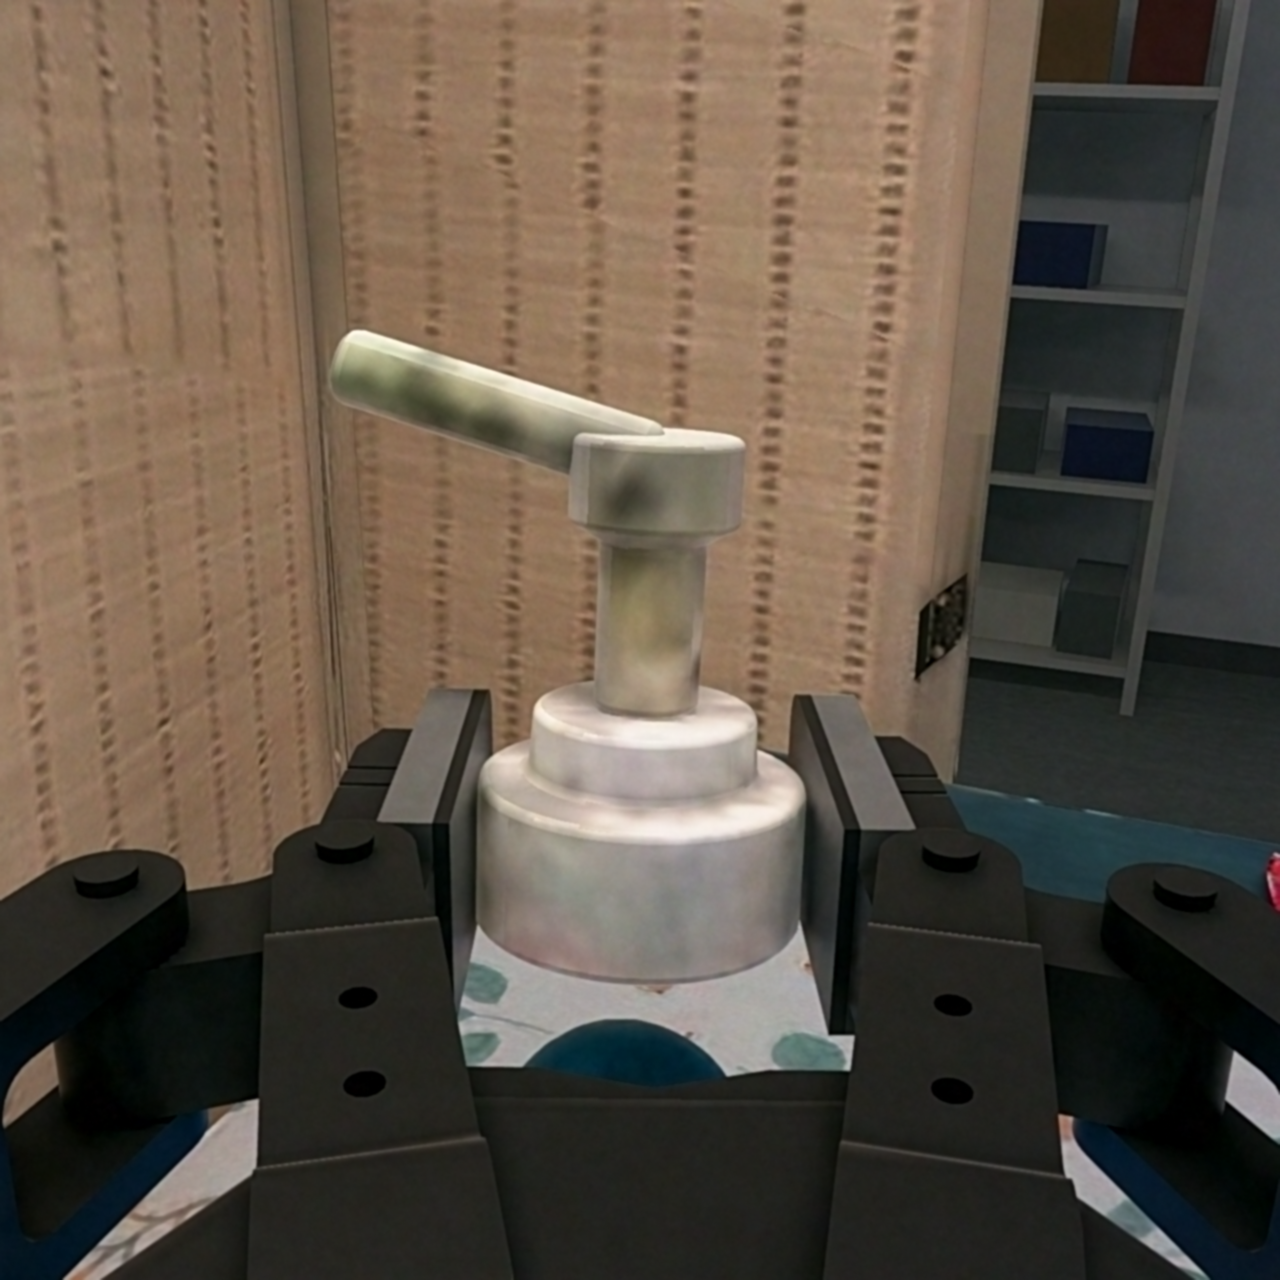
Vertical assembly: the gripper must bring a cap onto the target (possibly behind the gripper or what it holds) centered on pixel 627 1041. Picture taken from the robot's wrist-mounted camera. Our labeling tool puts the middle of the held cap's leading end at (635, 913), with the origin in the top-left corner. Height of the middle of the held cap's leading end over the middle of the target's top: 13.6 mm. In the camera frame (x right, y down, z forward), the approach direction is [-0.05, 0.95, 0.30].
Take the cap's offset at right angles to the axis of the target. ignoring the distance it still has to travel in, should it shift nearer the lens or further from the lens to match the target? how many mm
nearer the lens, 4.4 mm

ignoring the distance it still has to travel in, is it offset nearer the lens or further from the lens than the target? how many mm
further from the lens, 4.4 mm

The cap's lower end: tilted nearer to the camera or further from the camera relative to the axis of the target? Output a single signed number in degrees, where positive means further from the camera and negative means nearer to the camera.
-4

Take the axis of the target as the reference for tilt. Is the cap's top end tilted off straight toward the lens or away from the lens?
Away from the lens, 4 degrees.

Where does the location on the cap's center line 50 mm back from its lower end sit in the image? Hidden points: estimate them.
(658, 465)

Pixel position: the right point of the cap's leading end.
(798, 922)

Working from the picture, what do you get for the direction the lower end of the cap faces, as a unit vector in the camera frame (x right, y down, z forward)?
[-0.05, 0.97, 0.23]

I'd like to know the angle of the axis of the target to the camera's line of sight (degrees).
57°

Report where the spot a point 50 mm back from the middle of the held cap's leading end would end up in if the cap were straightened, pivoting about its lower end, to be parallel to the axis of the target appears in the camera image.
(660, 470)

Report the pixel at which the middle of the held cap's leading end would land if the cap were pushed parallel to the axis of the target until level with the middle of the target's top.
(629, 1020)

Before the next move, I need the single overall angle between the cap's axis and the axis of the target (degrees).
4°
